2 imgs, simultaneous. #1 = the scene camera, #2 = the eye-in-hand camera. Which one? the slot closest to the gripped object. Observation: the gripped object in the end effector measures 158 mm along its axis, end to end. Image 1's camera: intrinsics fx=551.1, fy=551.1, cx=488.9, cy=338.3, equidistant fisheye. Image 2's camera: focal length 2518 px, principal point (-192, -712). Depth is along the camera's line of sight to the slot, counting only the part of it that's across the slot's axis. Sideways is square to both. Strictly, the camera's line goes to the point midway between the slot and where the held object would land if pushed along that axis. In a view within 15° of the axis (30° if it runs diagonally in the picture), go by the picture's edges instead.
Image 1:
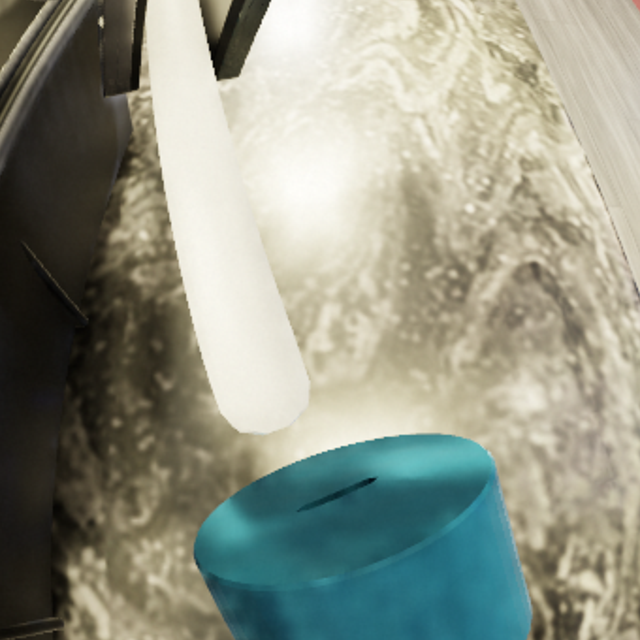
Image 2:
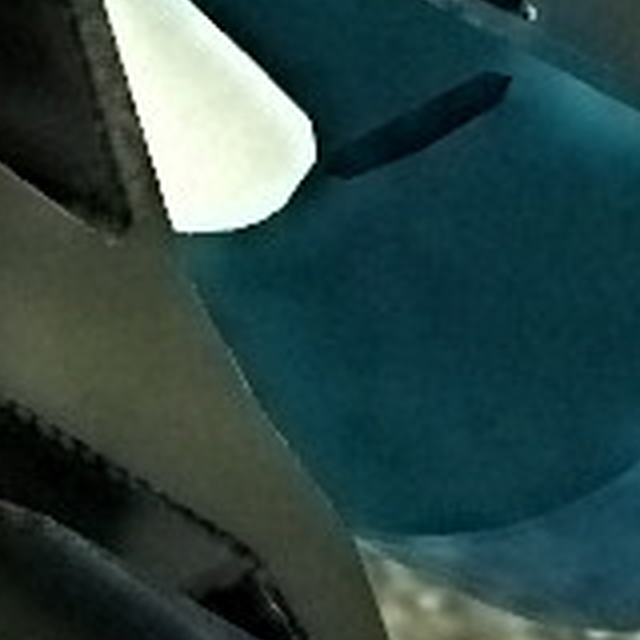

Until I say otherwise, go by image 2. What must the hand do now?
Tilt the gripped object's rear end 4° to the right and 14° toward the bottom of the picture, pivoting on its leading end. Shift the gripped object 4.7 mm to the right and 8.2 mm toward the top of the picture. Then guide it straight in.
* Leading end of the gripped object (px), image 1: (278, 429)
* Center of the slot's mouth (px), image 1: (338, 494)
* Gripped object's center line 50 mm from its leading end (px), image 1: (180, 102)
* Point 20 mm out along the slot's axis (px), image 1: (297, 367)
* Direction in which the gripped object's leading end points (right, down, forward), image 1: [0.37, 0.93, -0.02]
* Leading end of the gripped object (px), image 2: (261, 209)
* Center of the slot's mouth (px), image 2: (418, 129)
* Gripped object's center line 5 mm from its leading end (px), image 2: (212, 164)
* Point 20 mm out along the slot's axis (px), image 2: (268, 21)
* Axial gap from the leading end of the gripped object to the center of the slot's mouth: 14.1 mm
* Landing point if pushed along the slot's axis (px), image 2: (369, 276)
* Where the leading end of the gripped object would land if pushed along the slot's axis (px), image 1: (313, 525)
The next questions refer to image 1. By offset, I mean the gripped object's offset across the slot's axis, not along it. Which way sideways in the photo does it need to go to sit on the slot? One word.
right
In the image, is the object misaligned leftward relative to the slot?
Yes
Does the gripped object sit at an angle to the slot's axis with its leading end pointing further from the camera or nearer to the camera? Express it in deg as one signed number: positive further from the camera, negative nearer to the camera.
-14
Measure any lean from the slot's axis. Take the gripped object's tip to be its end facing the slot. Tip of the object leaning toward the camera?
Yes
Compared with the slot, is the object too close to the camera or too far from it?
Too close
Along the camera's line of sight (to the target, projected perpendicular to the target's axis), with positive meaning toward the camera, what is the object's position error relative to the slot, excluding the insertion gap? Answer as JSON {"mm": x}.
{"mm": 8.0}
